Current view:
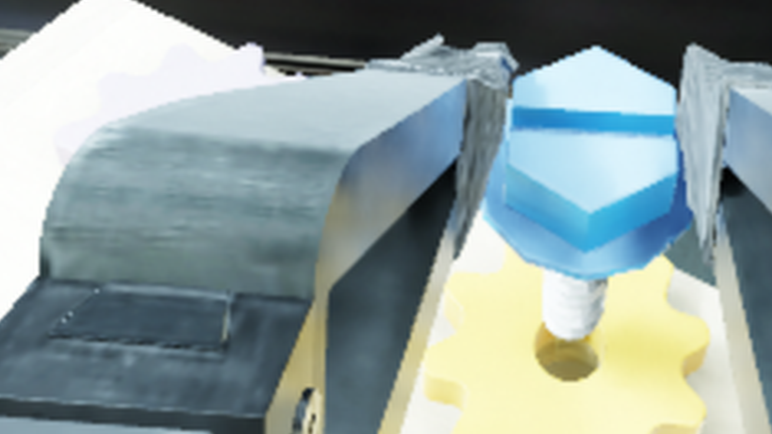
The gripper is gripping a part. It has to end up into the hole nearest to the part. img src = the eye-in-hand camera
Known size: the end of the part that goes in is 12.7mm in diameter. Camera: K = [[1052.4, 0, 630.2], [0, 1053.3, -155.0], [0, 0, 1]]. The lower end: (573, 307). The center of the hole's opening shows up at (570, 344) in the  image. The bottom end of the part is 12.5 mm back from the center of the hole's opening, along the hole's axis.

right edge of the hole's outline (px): (606, 351)
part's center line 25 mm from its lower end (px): (581, 239)
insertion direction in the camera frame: [-0.12, 0.80, 0.59]
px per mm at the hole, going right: 5.4
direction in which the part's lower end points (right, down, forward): [-0.09, 0.74, 0.66]
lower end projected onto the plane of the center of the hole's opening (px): (567, 344)
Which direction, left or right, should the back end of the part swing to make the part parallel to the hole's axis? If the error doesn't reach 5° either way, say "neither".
neither
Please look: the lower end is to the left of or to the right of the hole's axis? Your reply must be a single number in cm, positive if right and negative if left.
-0.05
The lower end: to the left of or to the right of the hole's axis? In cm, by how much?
0.05 cm left
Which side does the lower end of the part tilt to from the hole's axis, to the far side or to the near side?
far side
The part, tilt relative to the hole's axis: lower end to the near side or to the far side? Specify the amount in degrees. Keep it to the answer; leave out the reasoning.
6° to the far side
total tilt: 6°
